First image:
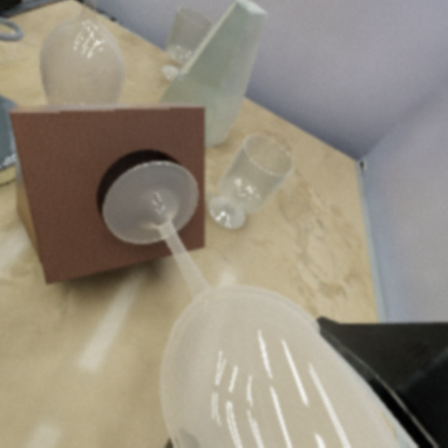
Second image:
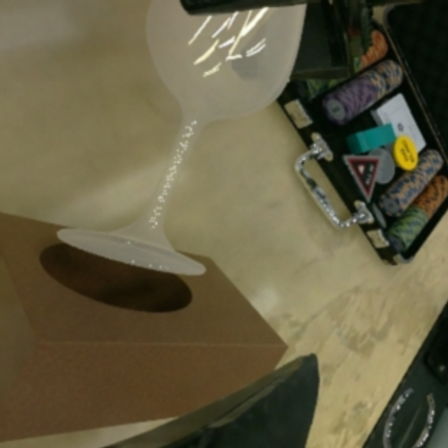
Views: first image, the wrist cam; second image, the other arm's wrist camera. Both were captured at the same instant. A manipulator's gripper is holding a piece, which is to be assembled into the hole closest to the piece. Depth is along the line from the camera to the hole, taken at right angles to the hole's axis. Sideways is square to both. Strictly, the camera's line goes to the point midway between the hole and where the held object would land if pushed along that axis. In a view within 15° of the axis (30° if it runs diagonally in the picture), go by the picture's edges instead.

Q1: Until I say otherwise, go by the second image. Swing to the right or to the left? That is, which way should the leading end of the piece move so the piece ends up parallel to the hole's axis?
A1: Left

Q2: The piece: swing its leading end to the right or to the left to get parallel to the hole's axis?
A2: Left

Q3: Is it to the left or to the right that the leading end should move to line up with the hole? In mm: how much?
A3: 0.0 mm

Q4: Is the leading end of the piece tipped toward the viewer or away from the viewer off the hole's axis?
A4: Toward

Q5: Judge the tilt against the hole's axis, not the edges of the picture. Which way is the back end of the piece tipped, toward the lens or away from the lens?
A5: Away from the lens

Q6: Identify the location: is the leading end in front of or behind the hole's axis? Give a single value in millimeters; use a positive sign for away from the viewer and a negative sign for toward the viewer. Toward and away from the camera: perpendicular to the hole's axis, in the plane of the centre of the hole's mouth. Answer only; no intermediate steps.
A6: 0.0
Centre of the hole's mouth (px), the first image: [146, 197]
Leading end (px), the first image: [152, 203]
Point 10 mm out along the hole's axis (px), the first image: [150, 201]
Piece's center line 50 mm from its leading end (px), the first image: [176, 247]
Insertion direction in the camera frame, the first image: [-0.45, -0.33, 0.83]
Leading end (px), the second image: [136, 255]
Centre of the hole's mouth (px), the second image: [124, 276]
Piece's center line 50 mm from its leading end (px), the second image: [169, 179]
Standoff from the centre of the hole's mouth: 15.2 mm
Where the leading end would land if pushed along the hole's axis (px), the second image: [124, 276]
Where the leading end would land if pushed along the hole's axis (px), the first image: [146, 197]
